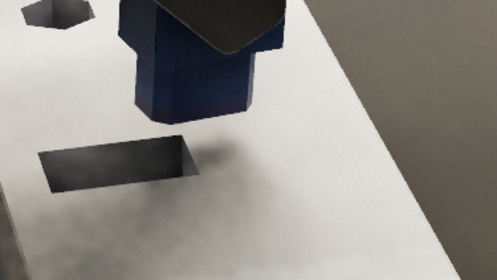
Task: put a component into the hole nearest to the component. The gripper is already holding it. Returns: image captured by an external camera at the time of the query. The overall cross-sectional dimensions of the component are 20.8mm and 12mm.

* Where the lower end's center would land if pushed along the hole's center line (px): [197, 143]
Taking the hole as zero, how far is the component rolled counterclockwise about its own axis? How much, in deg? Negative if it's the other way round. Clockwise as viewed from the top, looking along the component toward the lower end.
15
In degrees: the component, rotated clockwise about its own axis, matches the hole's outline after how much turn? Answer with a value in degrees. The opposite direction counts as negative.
15
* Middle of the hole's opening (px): [117, 163]
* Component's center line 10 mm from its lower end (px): [200, 44]
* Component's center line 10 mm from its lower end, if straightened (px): [194, 45]
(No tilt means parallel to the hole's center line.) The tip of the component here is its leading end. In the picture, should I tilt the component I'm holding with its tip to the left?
No
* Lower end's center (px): [196, 106]
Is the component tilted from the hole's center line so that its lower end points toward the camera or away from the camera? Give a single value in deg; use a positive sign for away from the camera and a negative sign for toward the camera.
0
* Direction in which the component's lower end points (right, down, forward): [-0.09, 0.88, 0.47]
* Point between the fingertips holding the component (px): [219, 12]
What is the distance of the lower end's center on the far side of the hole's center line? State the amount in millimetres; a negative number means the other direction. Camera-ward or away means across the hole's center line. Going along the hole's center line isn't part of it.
5.0
